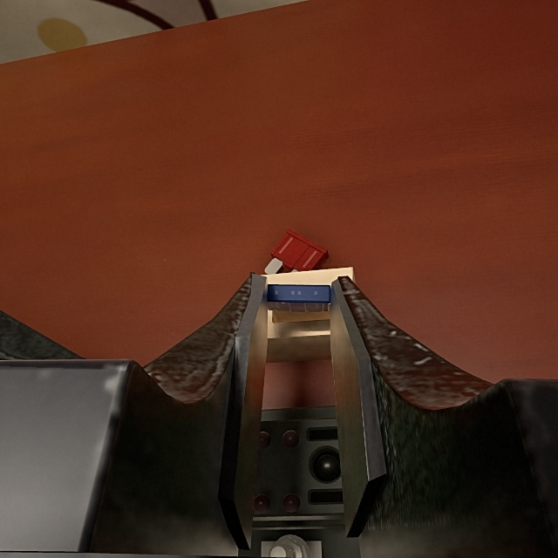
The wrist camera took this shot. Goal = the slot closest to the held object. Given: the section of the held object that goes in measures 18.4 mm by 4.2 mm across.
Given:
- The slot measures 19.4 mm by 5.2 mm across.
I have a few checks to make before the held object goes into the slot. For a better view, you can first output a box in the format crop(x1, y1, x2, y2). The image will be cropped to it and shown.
crop(220, 240, 350, 370)
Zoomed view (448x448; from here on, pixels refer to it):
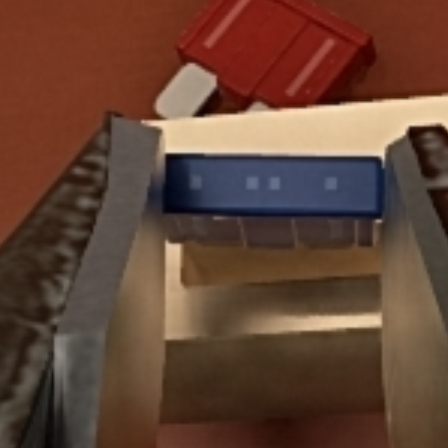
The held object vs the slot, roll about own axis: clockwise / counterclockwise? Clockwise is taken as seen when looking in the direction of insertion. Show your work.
Across its bottom, its midline runs from [197, 243] to [352, 246]
Matched to the slot, that would run from [197, 246] to [352, 242]
So it's rolled about 3° clockwise
So: Clockwise
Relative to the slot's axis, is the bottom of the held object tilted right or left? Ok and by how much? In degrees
Left, 3°
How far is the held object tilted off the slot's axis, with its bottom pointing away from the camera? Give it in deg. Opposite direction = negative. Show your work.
If it were straight, the held object would be seen about 27° from end-on
It's seen about 15° from end-on
Its tail end leans 27 - 15 = 12° toward the camera, so its bottom points away from the camera
So: 12
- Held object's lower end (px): [274, 244]
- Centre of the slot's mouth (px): [283, 255]
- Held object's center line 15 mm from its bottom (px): [266, 199]
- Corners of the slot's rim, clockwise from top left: [181, 237], [386, 221], [388, 273], [180, 287]
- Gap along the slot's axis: 2.3 mm
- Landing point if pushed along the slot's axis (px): [279, 255]
